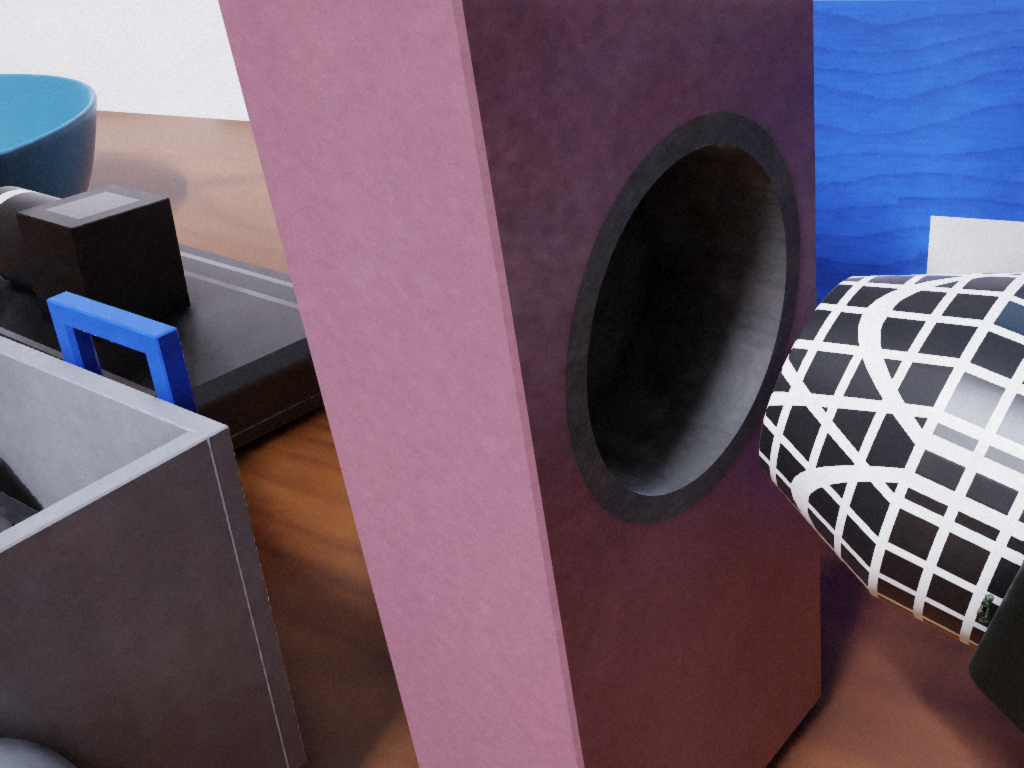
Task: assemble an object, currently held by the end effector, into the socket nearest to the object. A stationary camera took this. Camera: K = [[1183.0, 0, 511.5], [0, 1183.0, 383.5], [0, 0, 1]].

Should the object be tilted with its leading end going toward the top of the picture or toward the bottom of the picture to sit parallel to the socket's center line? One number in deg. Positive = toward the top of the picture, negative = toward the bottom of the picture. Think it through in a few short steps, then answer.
Leading end at (811, 375)
20 mm back along its center line: (979, 449)
If it were straight, that would be at (983, 420)
The difference has a component of 29.7 px toward the bottom of the picture
At about 9.38 px/mm, that's 29.7 / 9.38 = 3.2 mm
Its tail end leans asin(3.2 / 20) = 9° that way, so its leading end points toward the top of the picture
Final answer: -9

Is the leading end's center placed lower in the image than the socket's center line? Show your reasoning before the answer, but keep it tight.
Leading end at (811, 375), socket at (696, 325)
Gap along the axis ≈ 16.6 mm
Pushed straight in, it lands at (690, 344)
Its miss has a component of 20.0 px toward the bottom of the picture
Scale that way ≈ 8.06 px/mm
Offset = 20.0 / 8.06 = 2.5 mm
Final answer: yes

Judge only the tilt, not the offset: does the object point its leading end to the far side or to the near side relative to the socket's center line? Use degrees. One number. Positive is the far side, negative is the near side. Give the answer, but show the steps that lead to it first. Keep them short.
If it were straight, the object would be seen about 66° from end-on
It's seen about 75° from end-on
Its tail end leans 75 - 66 = 9° to the far side, so its leading end points to the near side
Final answer: -9
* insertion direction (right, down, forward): [-0.75, -0.24, 0.61]
